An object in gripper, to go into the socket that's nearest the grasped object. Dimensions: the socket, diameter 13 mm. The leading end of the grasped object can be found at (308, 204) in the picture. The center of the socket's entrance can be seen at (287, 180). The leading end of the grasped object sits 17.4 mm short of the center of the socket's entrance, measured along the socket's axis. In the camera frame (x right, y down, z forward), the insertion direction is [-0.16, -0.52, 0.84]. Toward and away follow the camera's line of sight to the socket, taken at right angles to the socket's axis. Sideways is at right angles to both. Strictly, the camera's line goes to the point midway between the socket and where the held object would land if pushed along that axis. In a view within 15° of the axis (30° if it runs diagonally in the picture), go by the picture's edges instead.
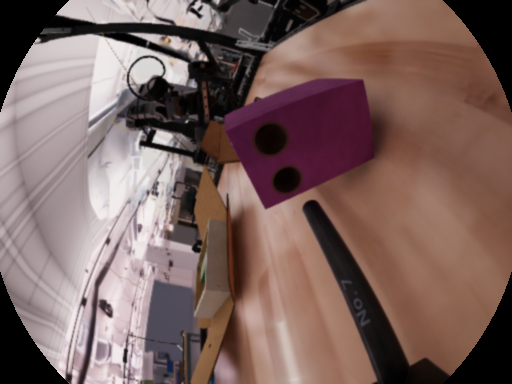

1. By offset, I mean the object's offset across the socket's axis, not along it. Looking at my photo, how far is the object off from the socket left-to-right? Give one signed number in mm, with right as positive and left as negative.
+2.0 mm
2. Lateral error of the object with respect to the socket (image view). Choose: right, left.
Right
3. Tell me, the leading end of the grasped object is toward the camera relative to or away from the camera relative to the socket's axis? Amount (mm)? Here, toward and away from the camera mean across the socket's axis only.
away, 3.6 mm
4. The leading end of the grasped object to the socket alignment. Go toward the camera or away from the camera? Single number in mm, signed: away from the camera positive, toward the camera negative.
-3.6
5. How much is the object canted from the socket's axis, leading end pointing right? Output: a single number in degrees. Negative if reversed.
2
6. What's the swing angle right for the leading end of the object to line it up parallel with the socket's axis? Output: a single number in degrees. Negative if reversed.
-2
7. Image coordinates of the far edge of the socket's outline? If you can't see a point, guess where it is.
(293, 189)
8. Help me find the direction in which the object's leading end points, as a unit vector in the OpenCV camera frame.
[-0.13, -0.53, 0.84]
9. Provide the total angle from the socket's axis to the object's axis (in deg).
2°
